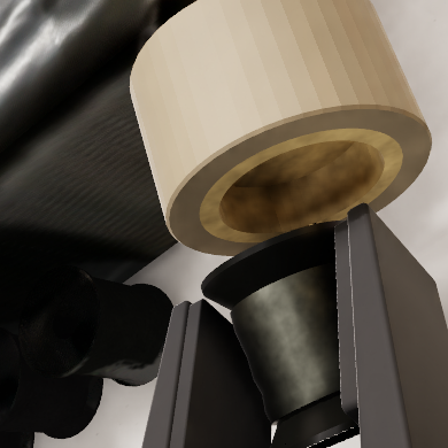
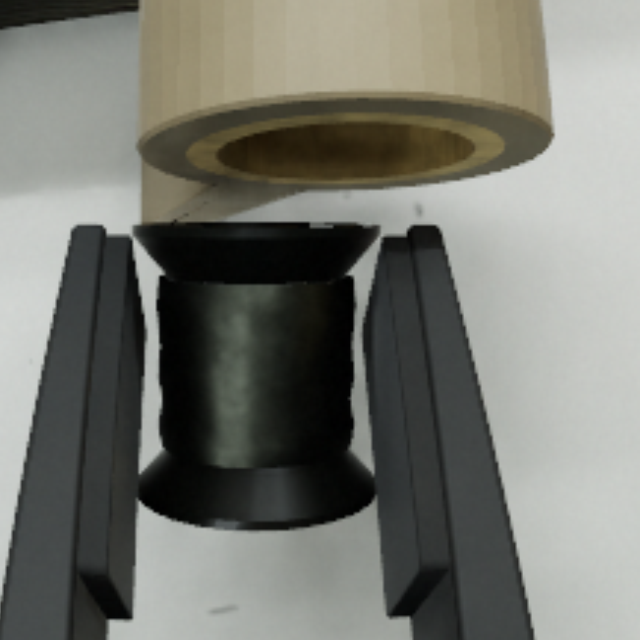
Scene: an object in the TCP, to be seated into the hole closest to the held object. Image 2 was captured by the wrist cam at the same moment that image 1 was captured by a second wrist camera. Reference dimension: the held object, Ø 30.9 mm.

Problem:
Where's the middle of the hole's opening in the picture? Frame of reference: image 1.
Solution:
(302, 190)
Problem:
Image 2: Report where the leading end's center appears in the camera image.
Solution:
(256, 224)
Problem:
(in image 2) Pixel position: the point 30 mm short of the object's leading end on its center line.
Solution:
(256, 459)
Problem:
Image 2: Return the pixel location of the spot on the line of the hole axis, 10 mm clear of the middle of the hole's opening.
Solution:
(348, 236)
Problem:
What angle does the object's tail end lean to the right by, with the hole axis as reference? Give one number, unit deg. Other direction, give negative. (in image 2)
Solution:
-1
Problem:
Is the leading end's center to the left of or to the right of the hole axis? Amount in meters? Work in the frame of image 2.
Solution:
left, 0.0113 m
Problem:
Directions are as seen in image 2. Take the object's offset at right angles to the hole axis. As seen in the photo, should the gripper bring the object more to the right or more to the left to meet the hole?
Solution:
It should bring it more to the right.
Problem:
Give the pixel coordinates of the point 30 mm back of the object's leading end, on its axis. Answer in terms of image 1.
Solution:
(341, 412)
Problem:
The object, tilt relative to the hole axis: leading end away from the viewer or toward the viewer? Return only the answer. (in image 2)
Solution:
toward
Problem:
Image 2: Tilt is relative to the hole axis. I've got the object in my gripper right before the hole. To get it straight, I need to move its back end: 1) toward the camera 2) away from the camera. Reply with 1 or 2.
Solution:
1
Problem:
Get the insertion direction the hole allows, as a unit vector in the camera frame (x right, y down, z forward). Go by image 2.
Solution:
[-0.02, -0.99, 0.12]
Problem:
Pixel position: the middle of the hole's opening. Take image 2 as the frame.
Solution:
(345, 155)
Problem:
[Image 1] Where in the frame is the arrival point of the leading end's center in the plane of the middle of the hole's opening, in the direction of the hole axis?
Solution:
(267, 222)
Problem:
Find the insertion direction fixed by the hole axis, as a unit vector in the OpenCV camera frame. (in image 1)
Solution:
[-0.30, -0.84, 0.45]
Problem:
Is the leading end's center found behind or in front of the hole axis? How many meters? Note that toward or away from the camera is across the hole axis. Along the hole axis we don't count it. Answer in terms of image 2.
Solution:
behind, 0.0032 m
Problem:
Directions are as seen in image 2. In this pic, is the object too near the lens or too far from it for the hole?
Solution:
Too far
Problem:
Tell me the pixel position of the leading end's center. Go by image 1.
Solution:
(279, 258)
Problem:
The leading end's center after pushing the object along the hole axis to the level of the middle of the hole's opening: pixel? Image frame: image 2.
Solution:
(255, 162)
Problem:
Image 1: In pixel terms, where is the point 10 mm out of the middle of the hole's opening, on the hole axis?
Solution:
(319, 237)
